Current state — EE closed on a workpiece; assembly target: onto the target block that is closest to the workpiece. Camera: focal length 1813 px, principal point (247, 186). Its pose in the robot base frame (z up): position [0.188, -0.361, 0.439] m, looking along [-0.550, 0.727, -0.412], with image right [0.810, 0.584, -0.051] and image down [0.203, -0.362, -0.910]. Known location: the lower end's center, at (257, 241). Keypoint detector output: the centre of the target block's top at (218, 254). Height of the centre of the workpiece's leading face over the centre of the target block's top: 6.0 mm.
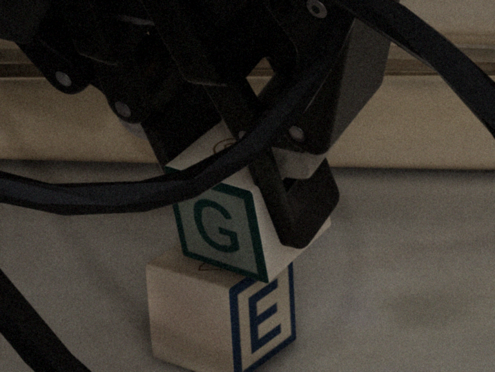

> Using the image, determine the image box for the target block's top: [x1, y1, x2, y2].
[142, 222, 294, 289]

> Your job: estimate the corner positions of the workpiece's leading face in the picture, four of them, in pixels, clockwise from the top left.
(181, 256), (247, 199), (333, 225), (268, 285)

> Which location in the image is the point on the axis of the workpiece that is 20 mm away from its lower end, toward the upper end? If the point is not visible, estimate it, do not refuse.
(246, 180)

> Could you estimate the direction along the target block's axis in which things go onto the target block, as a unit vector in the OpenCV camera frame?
[0.05, 0.91, 0.41]

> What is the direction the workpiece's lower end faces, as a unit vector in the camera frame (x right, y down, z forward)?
[0.16, 0.82, 0.55]

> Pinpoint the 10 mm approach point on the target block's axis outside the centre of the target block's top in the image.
(216, 222)

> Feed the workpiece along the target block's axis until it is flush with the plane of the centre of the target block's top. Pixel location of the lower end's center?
(258, 260)

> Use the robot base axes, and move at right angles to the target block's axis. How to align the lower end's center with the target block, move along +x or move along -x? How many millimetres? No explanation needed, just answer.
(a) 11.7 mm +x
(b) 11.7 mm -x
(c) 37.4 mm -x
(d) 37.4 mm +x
b

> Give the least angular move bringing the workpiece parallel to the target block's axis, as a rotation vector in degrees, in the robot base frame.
[-11, 0, 0]

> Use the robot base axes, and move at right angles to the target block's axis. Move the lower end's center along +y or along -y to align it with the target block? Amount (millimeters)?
-y, 2.7 mm

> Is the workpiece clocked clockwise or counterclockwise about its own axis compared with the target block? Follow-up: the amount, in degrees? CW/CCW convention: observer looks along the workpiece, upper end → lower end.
Clockwise, 3°

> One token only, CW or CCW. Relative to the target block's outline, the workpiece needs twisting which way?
CCW

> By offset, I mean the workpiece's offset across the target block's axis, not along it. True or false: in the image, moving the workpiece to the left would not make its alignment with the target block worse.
True

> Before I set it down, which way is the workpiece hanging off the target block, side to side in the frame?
Right

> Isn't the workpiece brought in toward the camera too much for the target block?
Yes

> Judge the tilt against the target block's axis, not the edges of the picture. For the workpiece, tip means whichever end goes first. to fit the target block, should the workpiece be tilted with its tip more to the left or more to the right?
left

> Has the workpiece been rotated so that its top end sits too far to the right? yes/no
no

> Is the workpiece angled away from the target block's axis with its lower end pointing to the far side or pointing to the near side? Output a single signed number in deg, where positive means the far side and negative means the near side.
+9

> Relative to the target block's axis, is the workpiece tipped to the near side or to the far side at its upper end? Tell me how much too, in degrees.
Near side, 9°
